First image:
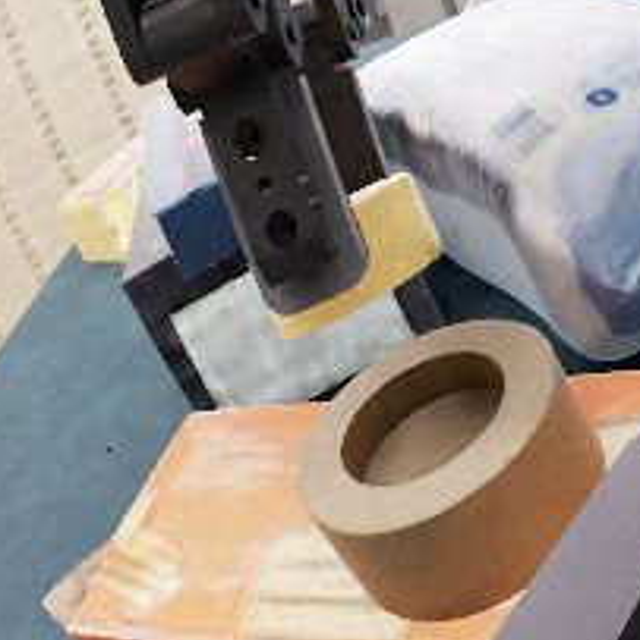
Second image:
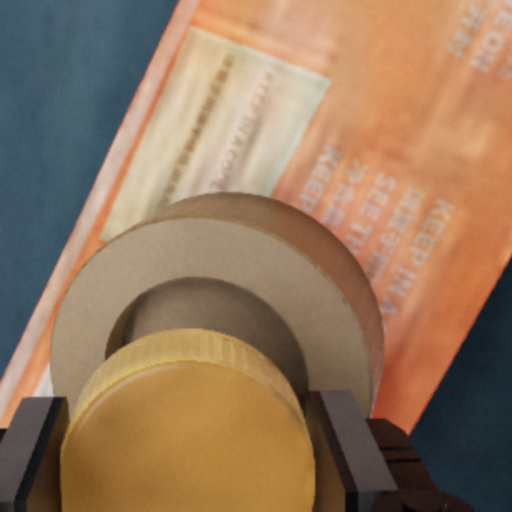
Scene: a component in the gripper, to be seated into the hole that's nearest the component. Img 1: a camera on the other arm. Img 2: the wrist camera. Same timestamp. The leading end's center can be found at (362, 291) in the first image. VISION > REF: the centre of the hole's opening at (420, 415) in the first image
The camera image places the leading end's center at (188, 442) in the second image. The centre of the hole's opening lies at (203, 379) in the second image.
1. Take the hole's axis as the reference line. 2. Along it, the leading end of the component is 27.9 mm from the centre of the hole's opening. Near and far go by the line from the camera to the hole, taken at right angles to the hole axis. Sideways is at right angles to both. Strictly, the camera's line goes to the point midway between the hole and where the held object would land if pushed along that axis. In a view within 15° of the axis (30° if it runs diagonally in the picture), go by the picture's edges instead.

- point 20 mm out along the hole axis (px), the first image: (377, 337)
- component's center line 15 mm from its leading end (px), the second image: (187, 479)
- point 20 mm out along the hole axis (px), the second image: (173, 419)
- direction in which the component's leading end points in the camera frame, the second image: [-0.01, -0.13, 0.99]
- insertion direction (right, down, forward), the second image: [0.26, -0.19, 0.95]
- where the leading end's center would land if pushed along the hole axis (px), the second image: (228, 383)
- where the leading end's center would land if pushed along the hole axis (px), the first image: (421, 401)
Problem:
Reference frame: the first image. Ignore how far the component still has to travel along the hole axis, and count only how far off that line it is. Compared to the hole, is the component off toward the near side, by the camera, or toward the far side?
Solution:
Toward the far side, 5 mm.
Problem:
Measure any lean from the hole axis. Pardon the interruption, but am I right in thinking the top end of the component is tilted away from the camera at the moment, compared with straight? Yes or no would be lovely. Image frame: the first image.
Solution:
Yes
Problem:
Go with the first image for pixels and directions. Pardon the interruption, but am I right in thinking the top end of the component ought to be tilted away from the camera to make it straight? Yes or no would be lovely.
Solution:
No
